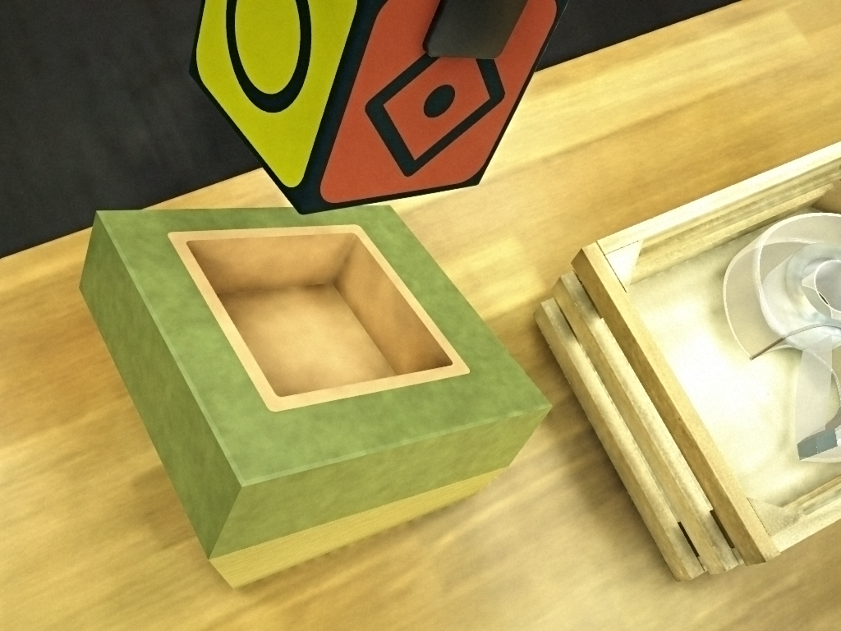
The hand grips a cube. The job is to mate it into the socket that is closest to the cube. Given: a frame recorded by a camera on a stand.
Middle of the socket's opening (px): (321, 303)
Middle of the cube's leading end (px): (336, 131)
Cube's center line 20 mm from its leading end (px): (359, 58)
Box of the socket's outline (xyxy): [184, 232, 455, 398]
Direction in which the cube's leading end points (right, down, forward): [-0.33, 0.69, 0.64]
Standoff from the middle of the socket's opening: 45.7 mm
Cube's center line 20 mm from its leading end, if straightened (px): (365, 57)
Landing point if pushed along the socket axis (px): (279, 272)

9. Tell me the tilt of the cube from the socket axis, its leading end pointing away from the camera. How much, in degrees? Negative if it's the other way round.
+4.7

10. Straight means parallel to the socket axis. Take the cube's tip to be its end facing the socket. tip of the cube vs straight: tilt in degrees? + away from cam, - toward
+4.7°

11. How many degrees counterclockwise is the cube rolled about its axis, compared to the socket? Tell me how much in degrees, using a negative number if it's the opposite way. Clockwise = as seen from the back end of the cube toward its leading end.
+3.9

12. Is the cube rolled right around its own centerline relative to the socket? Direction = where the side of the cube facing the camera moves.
Yes

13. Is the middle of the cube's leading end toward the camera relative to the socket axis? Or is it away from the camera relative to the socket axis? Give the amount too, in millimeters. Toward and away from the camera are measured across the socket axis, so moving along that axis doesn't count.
5.5 mm away

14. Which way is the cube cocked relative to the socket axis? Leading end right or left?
Right
